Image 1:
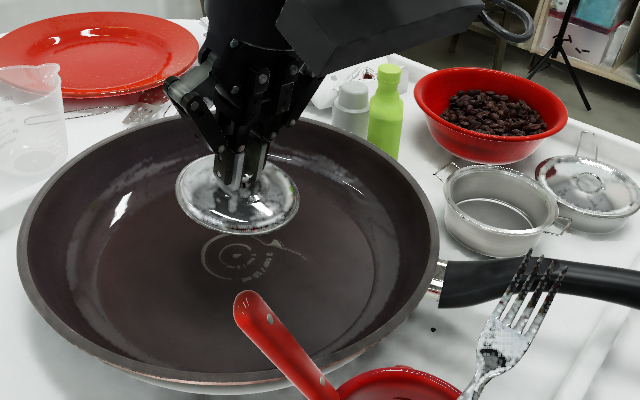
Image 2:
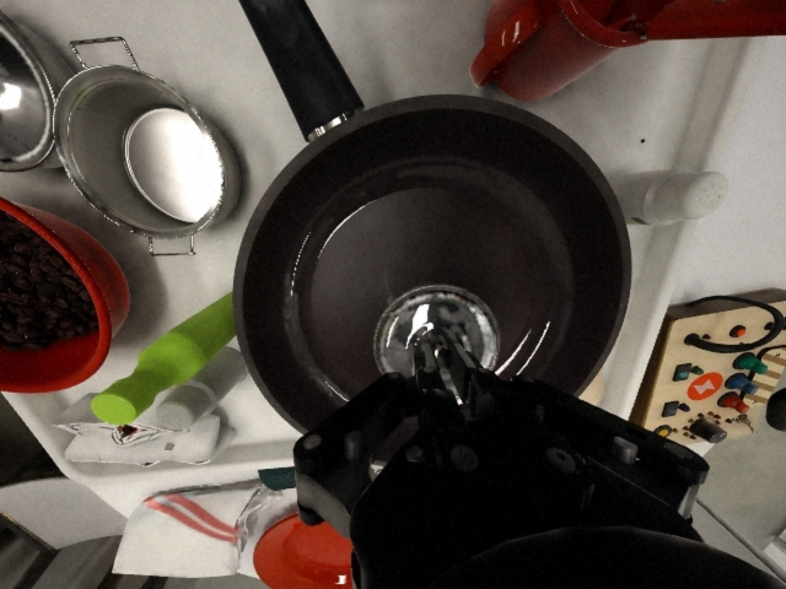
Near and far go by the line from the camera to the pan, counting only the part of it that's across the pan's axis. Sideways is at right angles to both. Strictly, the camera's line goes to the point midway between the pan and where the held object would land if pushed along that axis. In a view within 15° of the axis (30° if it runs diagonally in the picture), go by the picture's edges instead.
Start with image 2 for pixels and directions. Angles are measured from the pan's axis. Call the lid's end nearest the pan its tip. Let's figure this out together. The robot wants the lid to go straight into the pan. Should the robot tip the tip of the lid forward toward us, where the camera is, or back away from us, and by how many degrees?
Forward toward us, 9 degrees.

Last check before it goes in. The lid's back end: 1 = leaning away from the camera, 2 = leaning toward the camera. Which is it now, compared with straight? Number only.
2

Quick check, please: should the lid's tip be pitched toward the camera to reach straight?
Yes

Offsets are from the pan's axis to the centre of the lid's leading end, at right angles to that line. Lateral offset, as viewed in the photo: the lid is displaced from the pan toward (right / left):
Left

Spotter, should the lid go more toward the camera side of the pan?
Yes
